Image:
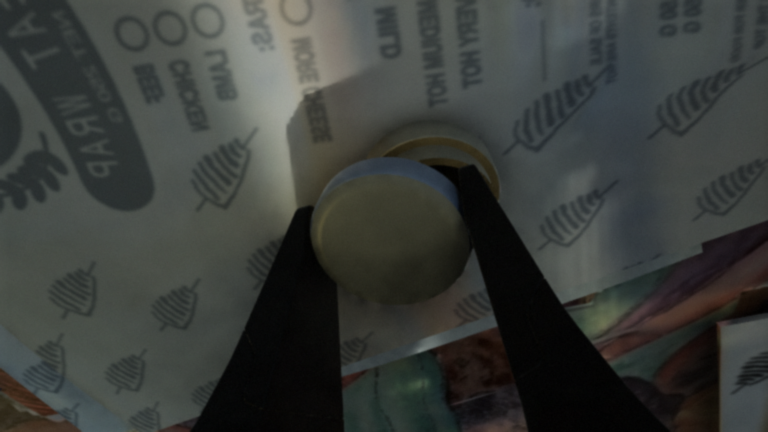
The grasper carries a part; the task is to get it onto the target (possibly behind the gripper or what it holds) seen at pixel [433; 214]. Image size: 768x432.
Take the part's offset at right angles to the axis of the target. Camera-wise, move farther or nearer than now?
Farther
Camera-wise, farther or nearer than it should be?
Nearer
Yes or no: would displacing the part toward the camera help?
No
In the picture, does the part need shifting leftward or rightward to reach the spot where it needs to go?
It needs shifting rightward.
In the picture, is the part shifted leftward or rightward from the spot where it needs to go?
It's shifted leftward.
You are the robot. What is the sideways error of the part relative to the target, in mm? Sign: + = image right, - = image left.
-11 mm
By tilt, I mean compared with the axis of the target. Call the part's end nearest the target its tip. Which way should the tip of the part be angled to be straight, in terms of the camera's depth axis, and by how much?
Toward the camera, 4°
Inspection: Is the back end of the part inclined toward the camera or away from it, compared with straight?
The back end is inclined 4° toward the camera.
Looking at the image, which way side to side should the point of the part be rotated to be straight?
Left
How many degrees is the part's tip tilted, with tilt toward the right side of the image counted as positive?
9°
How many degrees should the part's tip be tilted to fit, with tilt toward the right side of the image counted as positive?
-9°
